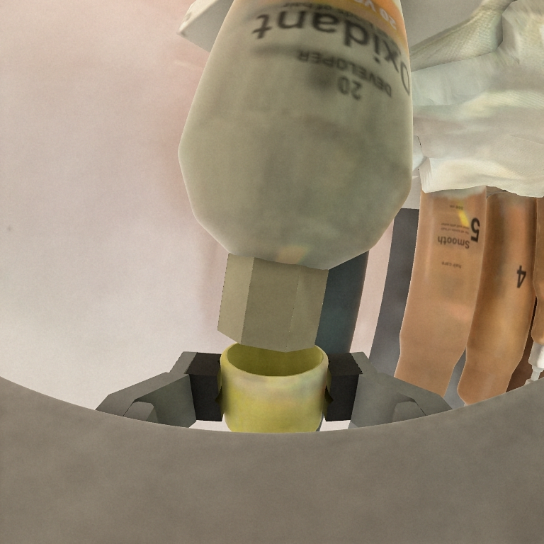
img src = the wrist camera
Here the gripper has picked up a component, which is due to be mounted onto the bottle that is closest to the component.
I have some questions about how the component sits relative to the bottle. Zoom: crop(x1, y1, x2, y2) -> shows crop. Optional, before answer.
crop(170, 250, 400, 480)
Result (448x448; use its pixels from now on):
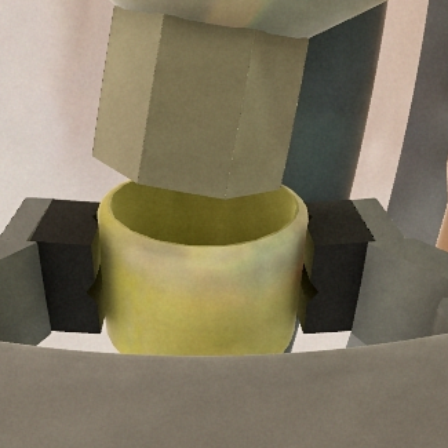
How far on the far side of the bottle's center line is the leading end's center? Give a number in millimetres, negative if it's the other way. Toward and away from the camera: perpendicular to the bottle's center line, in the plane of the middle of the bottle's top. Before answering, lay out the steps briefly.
Leading end at (203, 201), bottle at (188, 163)
Gap along the axis ≈ 7.5 mm
Pushed straight on, it lands at (211, 157)
Its miss has a component of 9.7 px further from the camera
Scale that way ≈ 1.73 px/mm
Offset = 9.7 / 1.73 = 5.6 mm
Answer: +5.6
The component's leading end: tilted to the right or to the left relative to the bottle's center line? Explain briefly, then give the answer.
Leading end at (203, 201)
20 mm back along its center line: (200, 302)
If it were straight, that would be at (183, 305)
The difference has a component of 16.6 px to the right
At about 5.77 px/mm, that's 16.6 / 5.77 = 2.9 mm
Its back end leans asin(2.9 / 20) = 8° that way, so its leading end points to the left
Answer: left
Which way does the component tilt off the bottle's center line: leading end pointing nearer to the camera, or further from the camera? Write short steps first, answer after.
Leading end at (203, 201)
20 mm back along its center line: (200, 302)
If it were straight, that would be at (183, 305)
The difference has a component of 4.3 px further from the camera
At about 2.87 px/mm, that's 4.3 / 2.87 = 1.5 mm
Its back end leans asin(1.5 / 20) = 4° that way, so its leading end points nearer to the camera
Answer: nearer
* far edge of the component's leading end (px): (206, 165)
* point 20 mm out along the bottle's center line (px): (168, 281)
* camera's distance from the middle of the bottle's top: 7.7 cm
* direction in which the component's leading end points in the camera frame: [0.02, -0.99, -0.11]
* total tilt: 9 deg
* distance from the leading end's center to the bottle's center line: 6.4 mm
